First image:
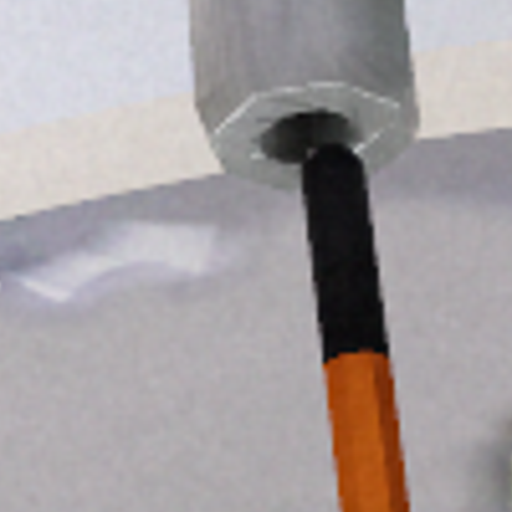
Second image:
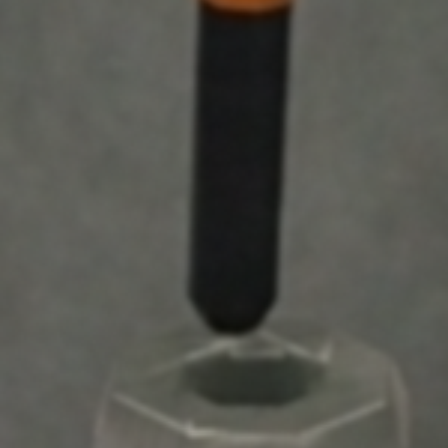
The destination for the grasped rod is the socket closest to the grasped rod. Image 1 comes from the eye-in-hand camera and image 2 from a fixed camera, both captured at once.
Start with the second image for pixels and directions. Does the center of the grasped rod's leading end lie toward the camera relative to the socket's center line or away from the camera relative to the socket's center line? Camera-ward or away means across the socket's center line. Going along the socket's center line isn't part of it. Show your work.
The second image: leading end at [232, 326], socket at [252, 373]
The first image: leading end at [329, 151], socket at [312, 140]
Let g be the gap along the axis, d the offset away from the second image's camera, and s the offset to the right in the second image
s ≈ -1.6 mm
In the second image it looks 3.7 mm out along the axis: 0.9 g + 0.44 d = 3.7
In the first image it looks 1.8 mm across the axis (right is positive): 0.99 d + 0.17 s = 1.8
Solving: g = 3.1 mm, d = 2.1 mm
Answer: Away
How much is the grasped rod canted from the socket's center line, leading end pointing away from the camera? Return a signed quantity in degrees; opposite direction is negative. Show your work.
Leading end at [232, 326]
10 mm back along its center line: [237, 208]
If it were straight, that would be at [232, 209]
The difference has a component of 0.6 px away from the camera
At about 5.26 px/mm, that's 0.6 / 5.26 = 0.1 mm
Its back end leans asin(0.1 / 10) = 1° that way, so its leading end points toward the camera
Answer: -1
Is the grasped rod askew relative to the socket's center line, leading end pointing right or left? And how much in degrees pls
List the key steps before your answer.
Leading end at [232, 326]
10 mm back along its center line: [237, 208]
If it were straight, that would be at [232, 209]
The difference has a component of 5.2 px right
At about 13.02 px/mm, that's 5.2 / 13.02 = 0.4 mm
Its back end leans asin(0.4 / 10) = 2° that way, so its leading end points left
Answer: 2 degrees left
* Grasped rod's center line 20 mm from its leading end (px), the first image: [349, 303]
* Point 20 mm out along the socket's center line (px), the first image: [326, 287]
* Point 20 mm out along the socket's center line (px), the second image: [252, 136]
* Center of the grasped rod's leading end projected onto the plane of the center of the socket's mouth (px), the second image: [232, 362]
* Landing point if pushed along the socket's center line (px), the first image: [327, 129]
